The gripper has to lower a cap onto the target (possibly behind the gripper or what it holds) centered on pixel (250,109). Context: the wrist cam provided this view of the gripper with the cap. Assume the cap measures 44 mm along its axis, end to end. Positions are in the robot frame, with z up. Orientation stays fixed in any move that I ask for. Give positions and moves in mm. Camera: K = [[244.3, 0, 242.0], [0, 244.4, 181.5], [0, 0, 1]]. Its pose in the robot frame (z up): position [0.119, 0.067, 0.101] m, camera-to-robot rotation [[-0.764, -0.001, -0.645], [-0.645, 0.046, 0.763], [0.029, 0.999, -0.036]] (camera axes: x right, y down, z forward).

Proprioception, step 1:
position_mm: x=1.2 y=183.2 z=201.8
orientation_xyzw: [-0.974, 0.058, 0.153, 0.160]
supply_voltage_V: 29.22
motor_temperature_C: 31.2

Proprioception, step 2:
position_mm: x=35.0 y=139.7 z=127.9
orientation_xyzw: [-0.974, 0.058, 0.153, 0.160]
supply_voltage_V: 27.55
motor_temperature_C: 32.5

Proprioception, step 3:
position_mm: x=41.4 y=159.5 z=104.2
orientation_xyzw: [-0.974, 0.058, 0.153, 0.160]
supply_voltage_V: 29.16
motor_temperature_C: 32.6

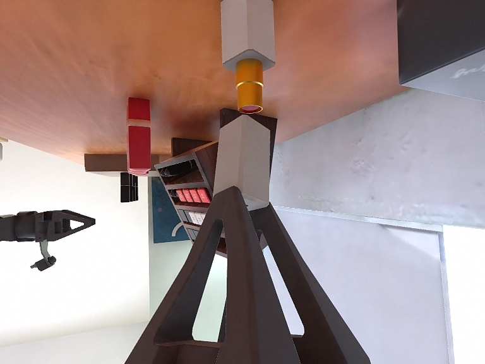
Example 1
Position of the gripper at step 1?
x=1.2 y=183.2 z=201.8
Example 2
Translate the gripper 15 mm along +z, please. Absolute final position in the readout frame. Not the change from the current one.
x=41.4 y=159.5 z=119.2
